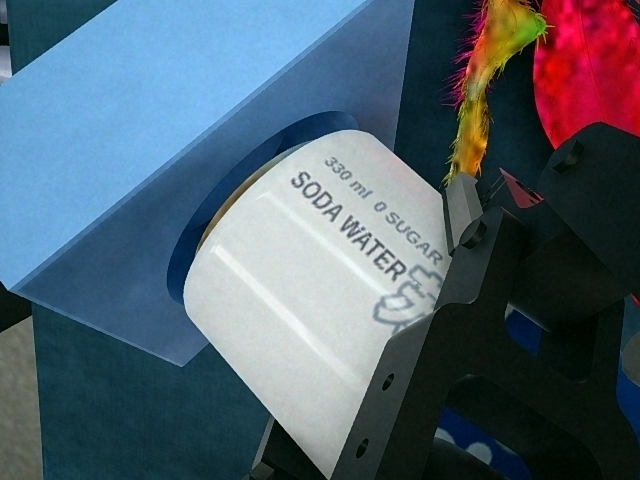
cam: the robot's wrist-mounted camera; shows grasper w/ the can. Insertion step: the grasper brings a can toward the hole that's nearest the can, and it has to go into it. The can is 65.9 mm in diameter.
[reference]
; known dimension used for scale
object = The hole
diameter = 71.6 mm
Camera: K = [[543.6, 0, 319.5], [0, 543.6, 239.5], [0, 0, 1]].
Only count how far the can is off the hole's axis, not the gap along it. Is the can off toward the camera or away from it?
toward
